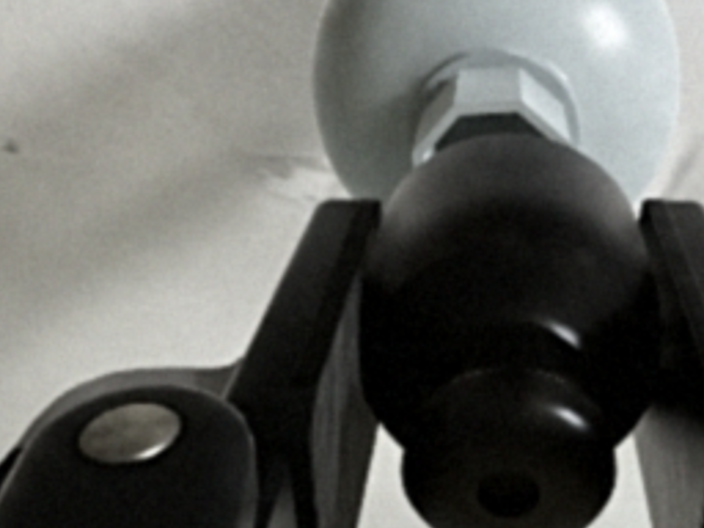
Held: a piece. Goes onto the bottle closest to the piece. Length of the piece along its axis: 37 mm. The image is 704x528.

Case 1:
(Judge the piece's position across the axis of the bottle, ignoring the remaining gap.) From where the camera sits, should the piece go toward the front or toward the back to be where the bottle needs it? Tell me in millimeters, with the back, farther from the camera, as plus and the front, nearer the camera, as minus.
+3 mm
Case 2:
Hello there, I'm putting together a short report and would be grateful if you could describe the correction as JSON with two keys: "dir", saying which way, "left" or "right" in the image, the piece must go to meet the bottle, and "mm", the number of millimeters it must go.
{"dir": "left", "mm": 2}
